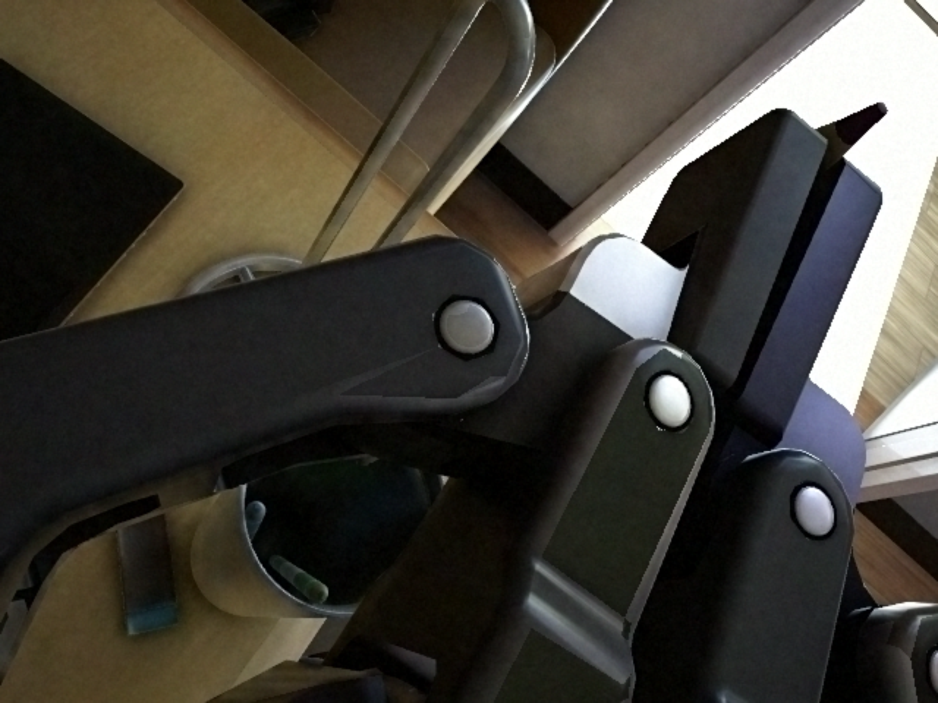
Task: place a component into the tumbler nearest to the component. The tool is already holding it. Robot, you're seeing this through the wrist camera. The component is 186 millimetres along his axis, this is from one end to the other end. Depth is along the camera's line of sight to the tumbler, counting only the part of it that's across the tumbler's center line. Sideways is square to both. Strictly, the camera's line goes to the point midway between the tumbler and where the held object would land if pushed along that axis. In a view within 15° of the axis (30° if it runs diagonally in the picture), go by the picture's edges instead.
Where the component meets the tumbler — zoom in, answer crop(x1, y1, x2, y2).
crop(140, 233, 610, 703)
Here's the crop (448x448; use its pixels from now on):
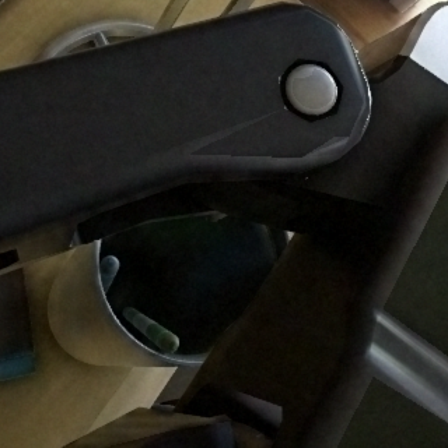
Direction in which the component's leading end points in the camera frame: [-0.42, 0.32, 0.85]
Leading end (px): (211,213)
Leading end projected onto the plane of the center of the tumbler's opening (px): (175,236)
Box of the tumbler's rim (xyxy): [100, 162, 289, 359]
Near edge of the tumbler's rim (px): (111,310)
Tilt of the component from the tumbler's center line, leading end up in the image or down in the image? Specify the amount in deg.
Hard to tell from this view: probably between 24.0° up and 33.0° down. I'd look again from closer, or from another side.
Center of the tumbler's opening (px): (199,257)
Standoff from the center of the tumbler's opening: 45.0 mm
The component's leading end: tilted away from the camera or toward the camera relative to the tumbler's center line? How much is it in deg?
Hard to tell from this view: somewhere between 20.0° toward and 37.0° away. A closer look or another angle would help.
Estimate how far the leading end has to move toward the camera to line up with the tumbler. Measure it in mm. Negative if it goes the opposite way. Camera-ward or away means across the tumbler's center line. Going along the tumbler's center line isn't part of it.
-4.4
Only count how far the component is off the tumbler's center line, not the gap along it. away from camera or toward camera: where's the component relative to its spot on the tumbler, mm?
toward camera, 4.4 mm
